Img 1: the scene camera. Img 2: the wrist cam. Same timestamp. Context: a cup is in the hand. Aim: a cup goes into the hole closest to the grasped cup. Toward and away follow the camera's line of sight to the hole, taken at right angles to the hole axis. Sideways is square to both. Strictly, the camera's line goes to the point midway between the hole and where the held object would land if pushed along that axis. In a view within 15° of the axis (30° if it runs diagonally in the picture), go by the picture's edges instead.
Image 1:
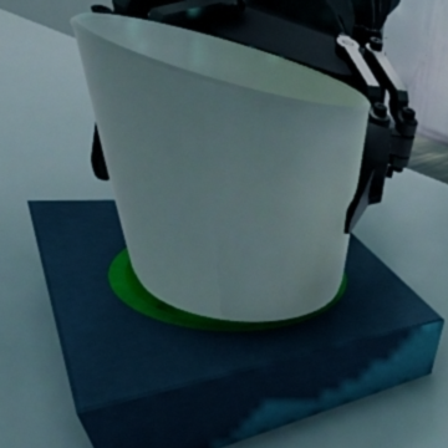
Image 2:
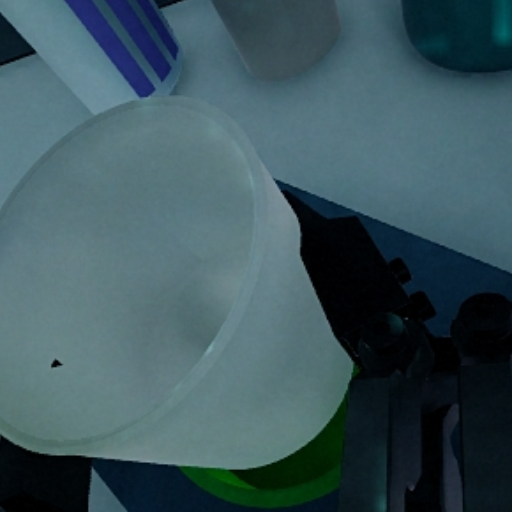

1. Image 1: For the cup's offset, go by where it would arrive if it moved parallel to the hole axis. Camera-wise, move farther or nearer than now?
Farther
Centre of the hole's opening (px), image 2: (262, 362)
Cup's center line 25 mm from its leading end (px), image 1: (246, 217)
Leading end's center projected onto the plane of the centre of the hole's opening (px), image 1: (248, 277)
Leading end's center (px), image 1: (248, 273)
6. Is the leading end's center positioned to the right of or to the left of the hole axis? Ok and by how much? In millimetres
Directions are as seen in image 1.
2.6 mm right
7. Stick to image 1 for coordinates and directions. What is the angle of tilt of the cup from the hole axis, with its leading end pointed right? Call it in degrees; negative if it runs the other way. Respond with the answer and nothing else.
-3
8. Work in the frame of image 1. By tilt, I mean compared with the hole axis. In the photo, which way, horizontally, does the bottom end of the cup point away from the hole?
Left
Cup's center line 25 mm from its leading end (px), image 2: (206, 328)
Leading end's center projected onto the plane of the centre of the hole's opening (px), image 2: (245, 352)
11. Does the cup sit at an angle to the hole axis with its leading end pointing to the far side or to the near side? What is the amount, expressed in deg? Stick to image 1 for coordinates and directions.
0 deg
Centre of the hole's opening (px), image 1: (241, 269)
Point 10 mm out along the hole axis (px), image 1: (238, 249)
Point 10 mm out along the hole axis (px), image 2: (251, 353)
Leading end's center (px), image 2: (242, 350)
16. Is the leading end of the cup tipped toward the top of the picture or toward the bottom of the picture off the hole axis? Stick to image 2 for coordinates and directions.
Up
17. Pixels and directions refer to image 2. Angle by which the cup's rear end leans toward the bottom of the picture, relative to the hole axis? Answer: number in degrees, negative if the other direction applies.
2
